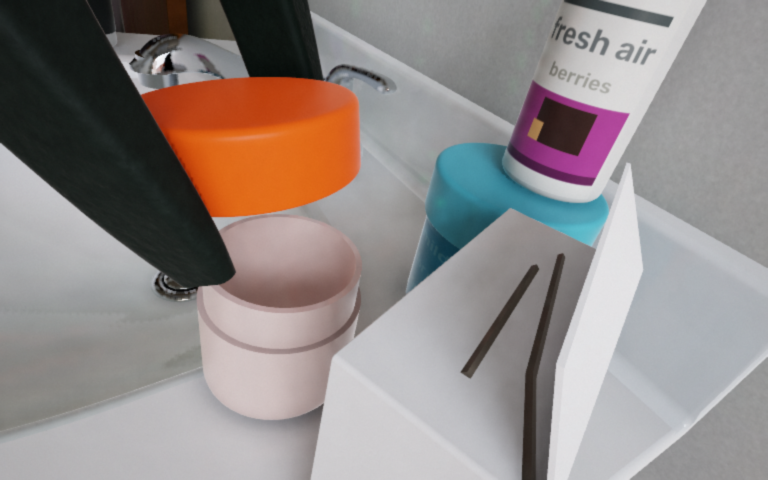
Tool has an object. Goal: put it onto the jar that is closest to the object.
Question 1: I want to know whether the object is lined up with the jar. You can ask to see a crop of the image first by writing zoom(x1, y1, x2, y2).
zoom(0, 70, 400, 470)
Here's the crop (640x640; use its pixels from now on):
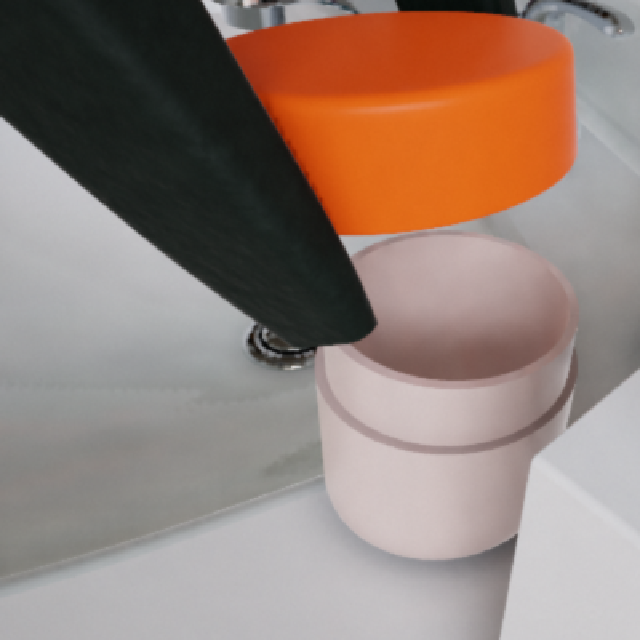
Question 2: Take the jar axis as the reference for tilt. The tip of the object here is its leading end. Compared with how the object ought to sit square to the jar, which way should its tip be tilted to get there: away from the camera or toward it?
Away from the camera
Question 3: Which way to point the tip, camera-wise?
Away from the camera.
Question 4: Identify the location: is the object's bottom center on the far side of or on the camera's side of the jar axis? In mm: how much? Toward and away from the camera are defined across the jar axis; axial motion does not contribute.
Camera's side, 7.3 mm
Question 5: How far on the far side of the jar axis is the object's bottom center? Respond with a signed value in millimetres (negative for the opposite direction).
-7.3
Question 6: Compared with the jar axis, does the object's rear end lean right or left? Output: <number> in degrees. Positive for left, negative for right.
9.7
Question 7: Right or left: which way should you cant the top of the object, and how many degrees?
Right, 9.7 degrees
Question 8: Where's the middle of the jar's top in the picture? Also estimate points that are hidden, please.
[456, 298]
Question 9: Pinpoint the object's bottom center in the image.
[407, 156]
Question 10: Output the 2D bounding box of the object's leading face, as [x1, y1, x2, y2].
[216, 103, 576, 237]
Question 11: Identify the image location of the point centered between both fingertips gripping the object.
[423, 226]
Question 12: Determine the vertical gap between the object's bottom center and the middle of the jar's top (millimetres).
34.8 mm
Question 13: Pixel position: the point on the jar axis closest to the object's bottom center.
[466, 141]
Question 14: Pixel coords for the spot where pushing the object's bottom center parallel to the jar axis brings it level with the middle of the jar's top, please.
[405, 320]
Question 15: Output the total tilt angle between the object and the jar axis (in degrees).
11.2°
